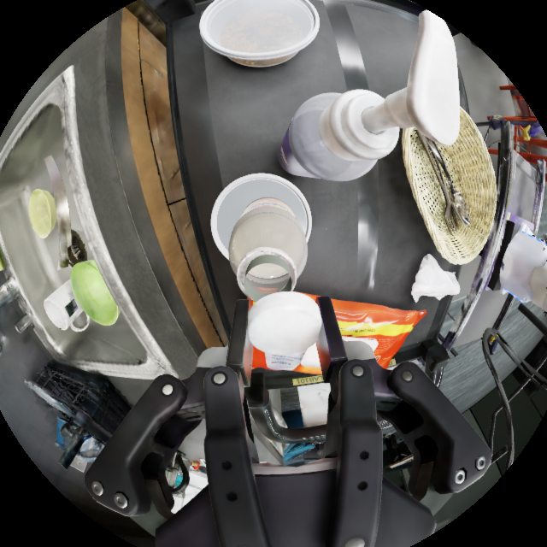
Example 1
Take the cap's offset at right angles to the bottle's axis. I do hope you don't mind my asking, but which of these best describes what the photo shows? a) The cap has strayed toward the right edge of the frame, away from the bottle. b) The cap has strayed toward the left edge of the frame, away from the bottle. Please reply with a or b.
a
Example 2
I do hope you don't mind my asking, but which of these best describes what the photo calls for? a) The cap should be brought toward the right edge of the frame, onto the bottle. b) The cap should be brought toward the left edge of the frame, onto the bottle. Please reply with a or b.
b
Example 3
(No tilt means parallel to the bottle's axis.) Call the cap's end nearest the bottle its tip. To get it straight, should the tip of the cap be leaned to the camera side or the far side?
Lean it 8° to the far side.
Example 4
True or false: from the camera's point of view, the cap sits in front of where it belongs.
False
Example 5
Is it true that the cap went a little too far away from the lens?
Yes
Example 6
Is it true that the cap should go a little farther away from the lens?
No
